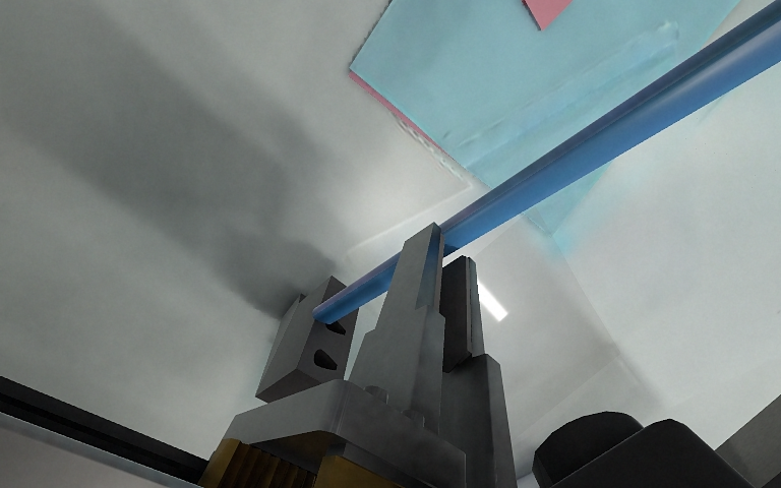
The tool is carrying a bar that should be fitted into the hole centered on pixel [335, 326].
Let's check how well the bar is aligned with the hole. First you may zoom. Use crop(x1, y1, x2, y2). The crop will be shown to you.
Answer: crop(270, 260, 380, 370)
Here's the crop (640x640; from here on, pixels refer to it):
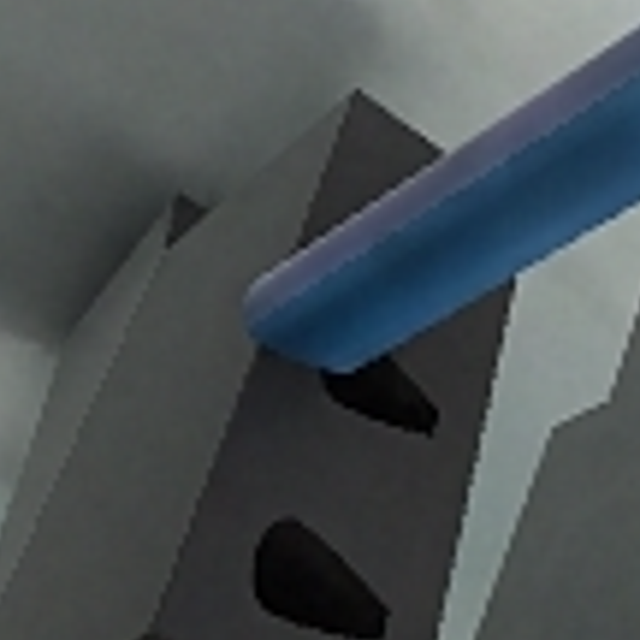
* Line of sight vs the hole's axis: 46.1°
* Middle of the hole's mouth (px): [380, 387]

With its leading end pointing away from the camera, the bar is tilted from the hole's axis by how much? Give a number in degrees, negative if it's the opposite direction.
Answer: 6.3

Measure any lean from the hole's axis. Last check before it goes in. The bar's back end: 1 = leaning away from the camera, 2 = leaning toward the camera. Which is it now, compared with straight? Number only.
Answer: 2
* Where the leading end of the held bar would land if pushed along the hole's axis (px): [285, 340]

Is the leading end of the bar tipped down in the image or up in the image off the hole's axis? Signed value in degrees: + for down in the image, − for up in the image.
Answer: -4.0
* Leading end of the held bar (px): [298, 329]
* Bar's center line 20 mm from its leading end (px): [418, 254]

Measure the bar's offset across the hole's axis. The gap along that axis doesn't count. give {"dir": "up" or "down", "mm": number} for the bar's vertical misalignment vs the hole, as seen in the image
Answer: {"dir": "up", "mm": 9.6}

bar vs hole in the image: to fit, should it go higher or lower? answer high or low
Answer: low
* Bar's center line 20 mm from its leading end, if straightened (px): [424, 233]

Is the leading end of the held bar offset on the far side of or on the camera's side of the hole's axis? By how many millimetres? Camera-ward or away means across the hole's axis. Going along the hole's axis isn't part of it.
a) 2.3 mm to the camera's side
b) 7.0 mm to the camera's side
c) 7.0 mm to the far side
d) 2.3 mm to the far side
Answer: b

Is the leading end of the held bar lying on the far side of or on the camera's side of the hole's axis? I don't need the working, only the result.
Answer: Camera's side
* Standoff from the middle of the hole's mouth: 2.3 mm
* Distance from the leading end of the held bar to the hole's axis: 11.9 mm
